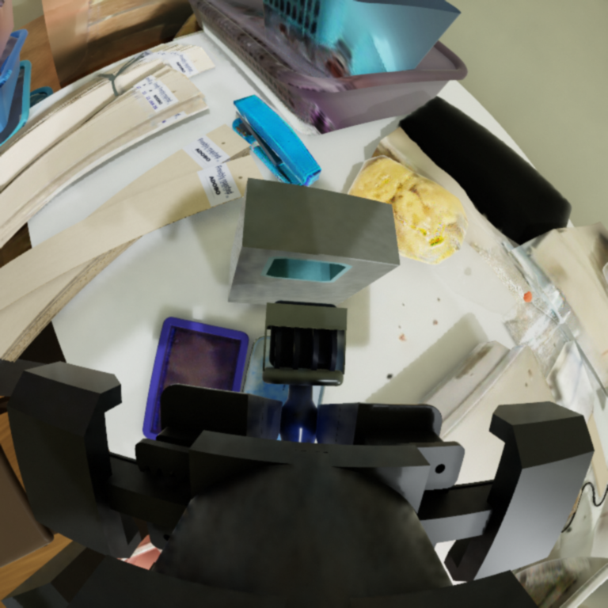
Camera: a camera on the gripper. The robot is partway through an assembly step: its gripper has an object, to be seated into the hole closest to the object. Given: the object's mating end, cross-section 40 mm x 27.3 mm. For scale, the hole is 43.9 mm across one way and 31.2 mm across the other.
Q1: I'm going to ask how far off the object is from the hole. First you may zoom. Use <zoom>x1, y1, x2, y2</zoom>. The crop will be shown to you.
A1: <zoom>120, 130, 480, 490</zoom>
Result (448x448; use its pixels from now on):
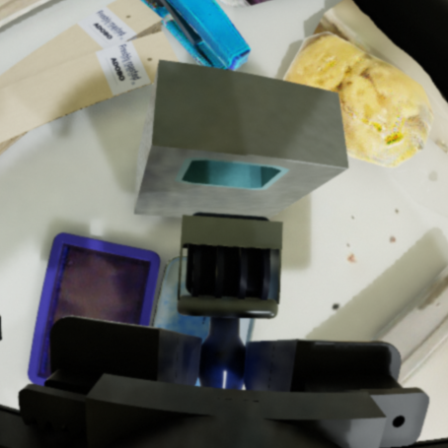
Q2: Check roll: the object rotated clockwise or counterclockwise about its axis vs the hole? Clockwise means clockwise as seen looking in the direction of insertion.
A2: counterclockwise
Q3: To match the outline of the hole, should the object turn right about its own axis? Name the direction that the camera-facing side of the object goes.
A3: yes
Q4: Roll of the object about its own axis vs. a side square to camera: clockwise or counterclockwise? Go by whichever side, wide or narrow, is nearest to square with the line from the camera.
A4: clockwise
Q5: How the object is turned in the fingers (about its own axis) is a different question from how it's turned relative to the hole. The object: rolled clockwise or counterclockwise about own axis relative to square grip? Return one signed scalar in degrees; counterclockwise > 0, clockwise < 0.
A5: -6
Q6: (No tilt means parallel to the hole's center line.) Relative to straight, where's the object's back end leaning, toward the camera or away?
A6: It's leaning away from the camera.
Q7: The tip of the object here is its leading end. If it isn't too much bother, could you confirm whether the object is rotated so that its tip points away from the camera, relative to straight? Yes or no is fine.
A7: No
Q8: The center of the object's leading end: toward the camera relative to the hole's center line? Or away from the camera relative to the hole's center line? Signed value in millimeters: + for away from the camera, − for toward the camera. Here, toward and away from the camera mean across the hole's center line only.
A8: -21.3
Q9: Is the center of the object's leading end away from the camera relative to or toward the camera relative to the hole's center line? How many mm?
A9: toward, 21.3 mm
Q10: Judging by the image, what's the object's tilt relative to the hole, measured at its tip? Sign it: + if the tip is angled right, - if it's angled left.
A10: 3°
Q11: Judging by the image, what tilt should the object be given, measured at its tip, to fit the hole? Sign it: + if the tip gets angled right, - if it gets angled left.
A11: -3°
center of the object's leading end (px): (230, 215)
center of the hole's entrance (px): (230, 175)
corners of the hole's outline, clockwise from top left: (193, 158), (283, 168), (259, 189), (180, 181)
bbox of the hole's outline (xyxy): [180, 158, 283, 189]
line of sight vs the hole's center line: 69 deg
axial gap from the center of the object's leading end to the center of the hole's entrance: 26.5 mm
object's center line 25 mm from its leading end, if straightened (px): (230, 274)
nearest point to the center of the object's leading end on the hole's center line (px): (230, 227)
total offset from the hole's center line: 21.3 mm
